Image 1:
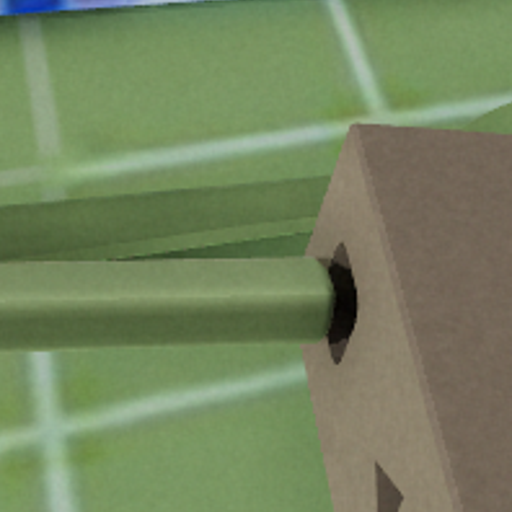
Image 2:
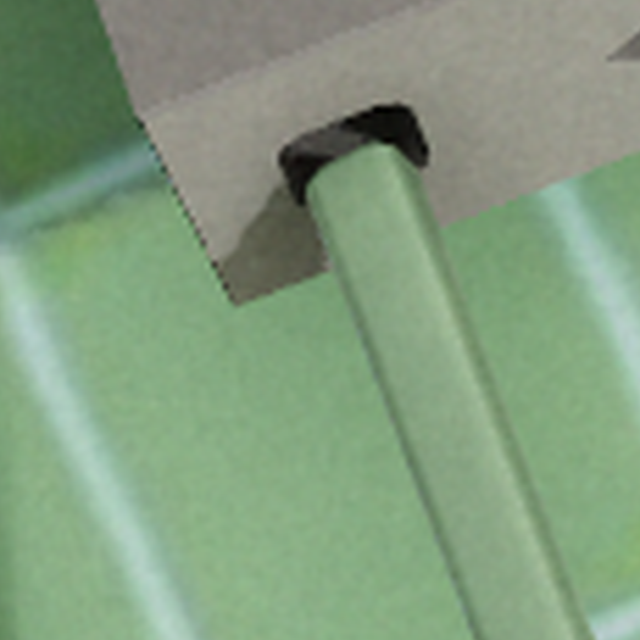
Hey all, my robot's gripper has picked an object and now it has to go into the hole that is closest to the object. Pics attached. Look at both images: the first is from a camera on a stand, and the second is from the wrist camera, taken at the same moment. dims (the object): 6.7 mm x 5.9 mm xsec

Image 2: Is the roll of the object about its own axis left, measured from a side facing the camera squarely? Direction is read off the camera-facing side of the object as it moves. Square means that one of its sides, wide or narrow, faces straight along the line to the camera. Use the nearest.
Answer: yes
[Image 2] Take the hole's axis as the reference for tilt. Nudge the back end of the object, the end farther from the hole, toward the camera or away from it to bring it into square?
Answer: Toward the camera
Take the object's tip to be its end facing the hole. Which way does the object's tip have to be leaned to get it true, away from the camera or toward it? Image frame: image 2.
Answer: Away
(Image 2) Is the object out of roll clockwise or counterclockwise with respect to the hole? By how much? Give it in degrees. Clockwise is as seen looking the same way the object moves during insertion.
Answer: counterclockwise, 13°
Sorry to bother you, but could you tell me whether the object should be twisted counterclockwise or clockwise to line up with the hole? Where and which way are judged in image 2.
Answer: Clockwise
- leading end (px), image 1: (326, 299)
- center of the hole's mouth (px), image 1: (338, 303)
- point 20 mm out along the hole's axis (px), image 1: (107, 297)
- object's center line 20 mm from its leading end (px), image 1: (91, 305)
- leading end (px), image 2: (357, 170)
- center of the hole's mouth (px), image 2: (354, 157)
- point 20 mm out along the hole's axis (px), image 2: (447, 409)
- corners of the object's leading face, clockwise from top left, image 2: (292, 176), (383, 126), (421, 164), (331, 212)
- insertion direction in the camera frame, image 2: [-0.32, -0.85, 0.41]
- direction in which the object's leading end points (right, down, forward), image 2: [-0.34, -0.88, 0.35]
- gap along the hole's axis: 0.12 cm
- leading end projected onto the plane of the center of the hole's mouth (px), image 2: (351, 155)
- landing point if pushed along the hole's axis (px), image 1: (339, 299)
